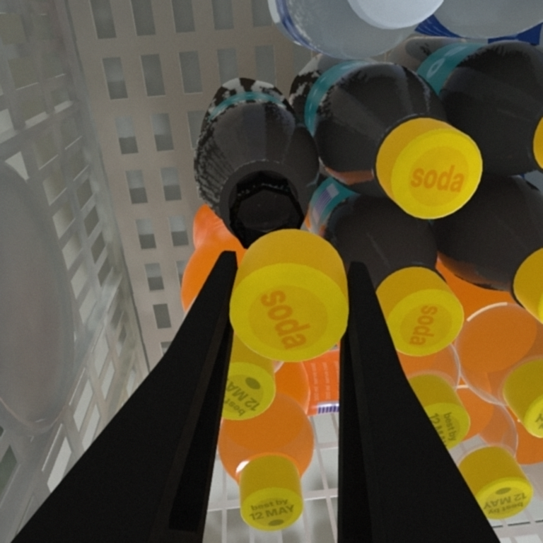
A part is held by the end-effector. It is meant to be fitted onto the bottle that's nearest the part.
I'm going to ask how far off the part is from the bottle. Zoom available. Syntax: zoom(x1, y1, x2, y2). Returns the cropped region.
zoom(180, 150, 380, 350)
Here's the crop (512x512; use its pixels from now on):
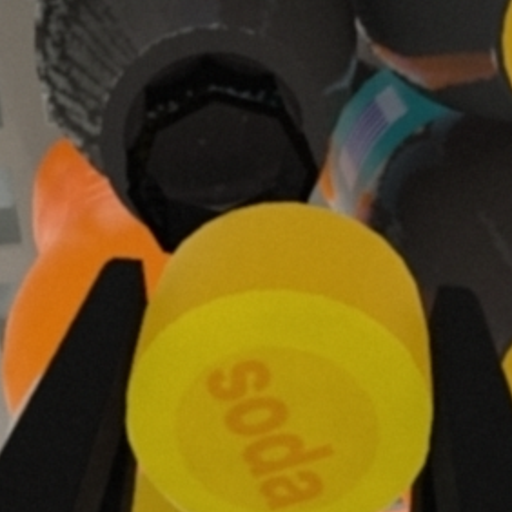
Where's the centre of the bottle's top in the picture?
(223, 182)
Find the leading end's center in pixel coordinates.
(286, 325)
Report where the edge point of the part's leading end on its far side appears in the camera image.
(310, 436)
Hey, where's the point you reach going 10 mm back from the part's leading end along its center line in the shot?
(281, 378)
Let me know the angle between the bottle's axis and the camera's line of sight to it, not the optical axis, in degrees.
21
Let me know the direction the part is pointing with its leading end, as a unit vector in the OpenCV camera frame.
[0.08, -0.49, 0.87]
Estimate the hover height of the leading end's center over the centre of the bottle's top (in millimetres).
28
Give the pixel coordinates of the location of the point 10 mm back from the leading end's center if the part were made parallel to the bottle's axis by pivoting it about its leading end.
(298, 374)
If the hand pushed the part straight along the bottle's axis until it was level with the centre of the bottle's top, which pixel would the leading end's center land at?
(259, 218)
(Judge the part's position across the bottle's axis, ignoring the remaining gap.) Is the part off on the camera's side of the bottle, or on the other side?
the other side
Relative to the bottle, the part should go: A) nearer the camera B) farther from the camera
A
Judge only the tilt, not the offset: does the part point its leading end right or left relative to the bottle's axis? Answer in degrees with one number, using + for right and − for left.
9
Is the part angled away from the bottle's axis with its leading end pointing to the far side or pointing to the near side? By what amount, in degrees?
1° to the near side
